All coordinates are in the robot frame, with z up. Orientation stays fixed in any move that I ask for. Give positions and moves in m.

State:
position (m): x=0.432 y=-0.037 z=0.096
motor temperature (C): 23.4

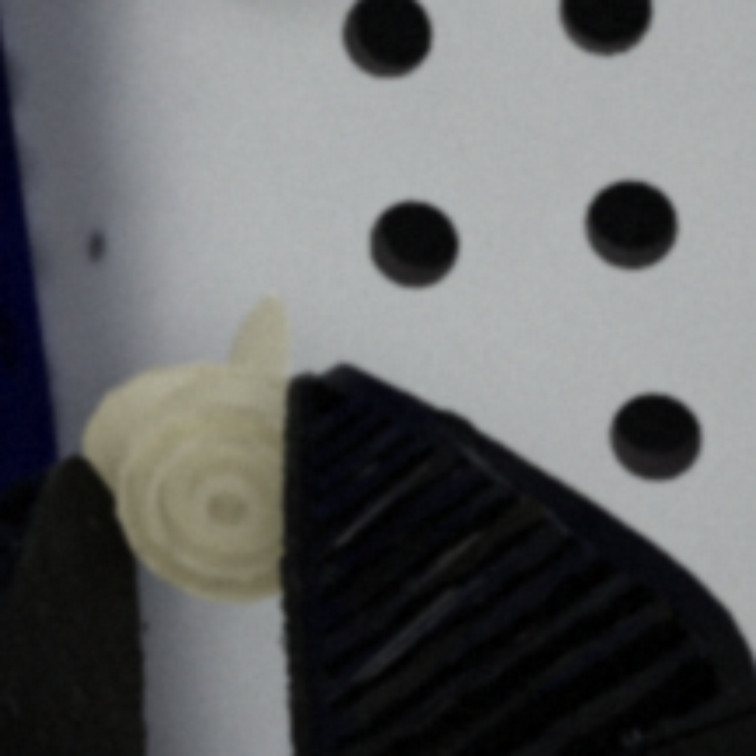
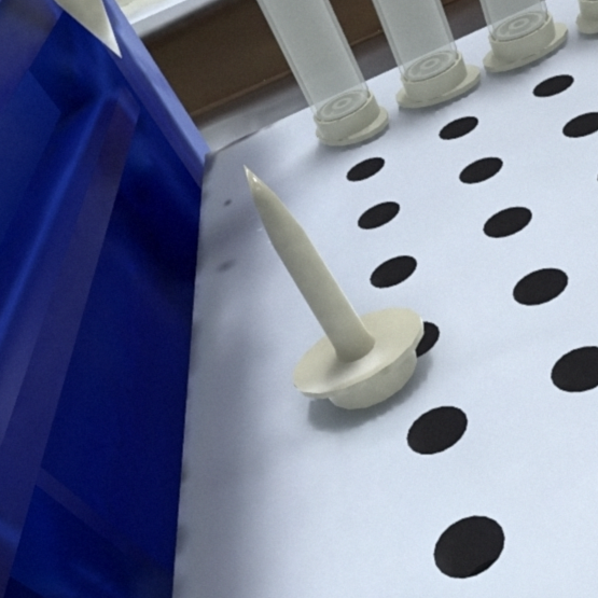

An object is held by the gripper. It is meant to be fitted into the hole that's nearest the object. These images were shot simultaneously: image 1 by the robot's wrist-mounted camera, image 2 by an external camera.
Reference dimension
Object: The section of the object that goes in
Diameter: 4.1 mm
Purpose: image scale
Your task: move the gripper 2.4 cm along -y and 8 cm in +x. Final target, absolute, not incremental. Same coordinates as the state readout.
x=0.512 y=-0.061 z=0.096
